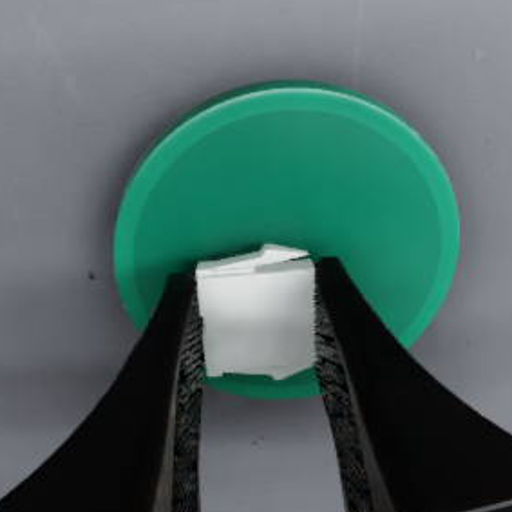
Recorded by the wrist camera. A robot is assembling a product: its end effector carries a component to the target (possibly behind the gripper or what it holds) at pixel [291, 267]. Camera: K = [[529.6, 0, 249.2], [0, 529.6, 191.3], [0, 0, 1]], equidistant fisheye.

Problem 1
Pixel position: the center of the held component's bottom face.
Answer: (258, 308)

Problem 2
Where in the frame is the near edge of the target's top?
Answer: (262, 88)

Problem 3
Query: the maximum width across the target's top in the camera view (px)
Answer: 352

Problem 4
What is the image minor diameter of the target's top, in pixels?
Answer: 311

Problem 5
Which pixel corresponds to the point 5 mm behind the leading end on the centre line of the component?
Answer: (259, 315)

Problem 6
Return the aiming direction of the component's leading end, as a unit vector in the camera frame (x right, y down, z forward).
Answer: [-0.02, -0.10, 0.99]

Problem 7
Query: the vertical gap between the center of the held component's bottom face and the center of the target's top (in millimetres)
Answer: 6.4

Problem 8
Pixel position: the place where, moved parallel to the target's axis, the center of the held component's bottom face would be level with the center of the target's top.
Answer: (257, 294)

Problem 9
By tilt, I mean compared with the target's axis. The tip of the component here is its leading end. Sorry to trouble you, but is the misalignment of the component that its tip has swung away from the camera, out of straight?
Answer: Yes

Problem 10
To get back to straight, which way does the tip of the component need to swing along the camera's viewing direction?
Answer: Toward the camera

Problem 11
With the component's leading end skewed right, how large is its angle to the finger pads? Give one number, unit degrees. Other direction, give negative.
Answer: 0

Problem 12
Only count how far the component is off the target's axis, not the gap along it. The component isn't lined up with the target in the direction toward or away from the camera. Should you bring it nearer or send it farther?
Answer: Nearer
